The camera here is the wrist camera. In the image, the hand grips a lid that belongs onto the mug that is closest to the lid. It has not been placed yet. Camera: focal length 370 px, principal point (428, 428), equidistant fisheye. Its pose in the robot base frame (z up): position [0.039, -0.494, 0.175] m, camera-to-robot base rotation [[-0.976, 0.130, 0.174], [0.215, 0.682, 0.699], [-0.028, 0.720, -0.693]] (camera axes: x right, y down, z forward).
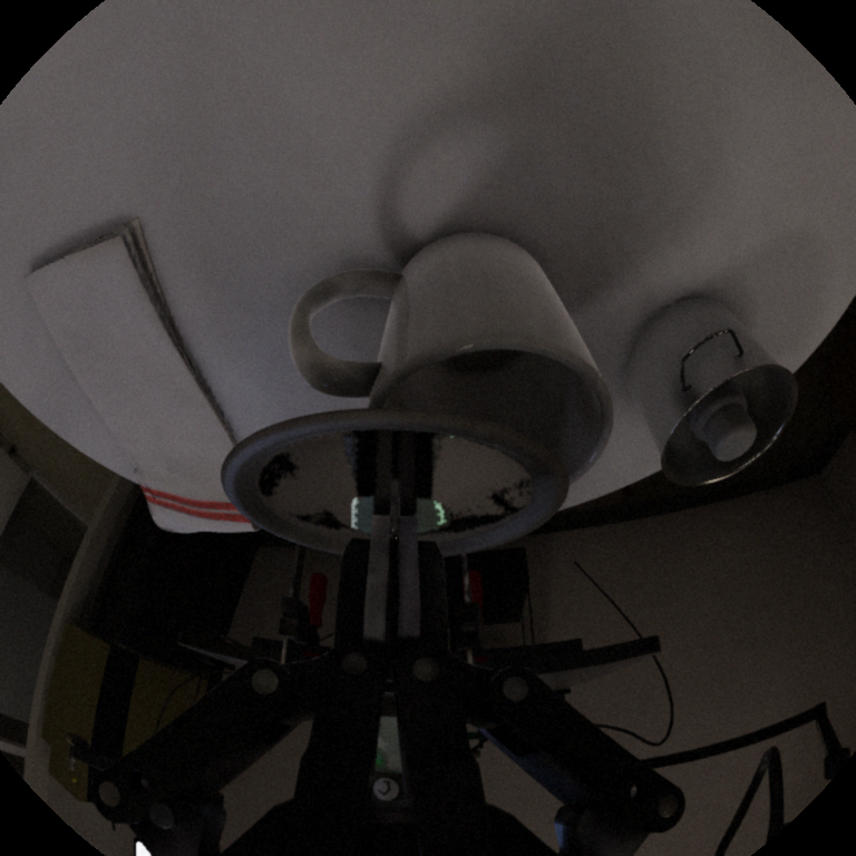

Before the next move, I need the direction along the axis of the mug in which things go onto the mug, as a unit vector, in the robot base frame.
[0.00, 0.00, -1.00]

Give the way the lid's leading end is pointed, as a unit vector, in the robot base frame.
[0.01, -0.17, -0.99]

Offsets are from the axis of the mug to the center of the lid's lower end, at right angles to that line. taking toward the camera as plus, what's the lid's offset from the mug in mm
-2.1 mm

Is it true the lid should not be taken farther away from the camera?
Yes

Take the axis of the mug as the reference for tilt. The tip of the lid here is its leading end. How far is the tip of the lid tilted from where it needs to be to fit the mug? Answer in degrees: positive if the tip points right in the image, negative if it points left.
-2.5°

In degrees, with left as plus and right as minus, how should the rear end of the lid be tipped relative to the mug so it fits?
+2.5°

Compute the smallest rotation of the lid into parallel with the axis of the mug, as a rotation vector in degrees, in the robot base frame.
[10, 1, 0]

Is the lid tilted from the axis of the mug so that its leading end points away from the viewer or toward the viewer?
toward

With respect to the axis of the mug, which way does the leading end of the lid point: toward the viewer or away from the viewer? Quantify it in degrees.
toward, 9.4°

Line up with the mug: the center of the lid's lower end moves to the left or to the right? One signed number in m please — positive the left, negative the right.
-0.0300

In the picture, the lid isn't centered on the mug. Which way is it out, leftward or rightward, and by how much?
Leftward, 30.0 mm

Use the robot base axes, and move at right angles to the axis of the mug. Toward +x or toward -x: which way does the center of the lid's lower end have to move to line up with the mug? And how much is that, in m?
-x, 0.0298 m
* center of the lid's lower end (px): (394, 505)
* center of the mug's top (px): (491, 447)
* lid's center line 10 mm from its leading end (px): (393, 537)
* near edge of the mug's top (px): (504, 337)
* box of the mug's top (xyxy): [364, 341, 614, 512]
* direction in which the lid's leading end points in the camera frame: [-0.02, -0.82, 0.57]
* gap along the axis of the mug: 0.0206 m
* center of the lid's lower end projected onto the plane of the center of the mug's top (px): (399, 452)
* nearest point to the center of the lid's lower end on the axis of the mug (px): (497, 501)
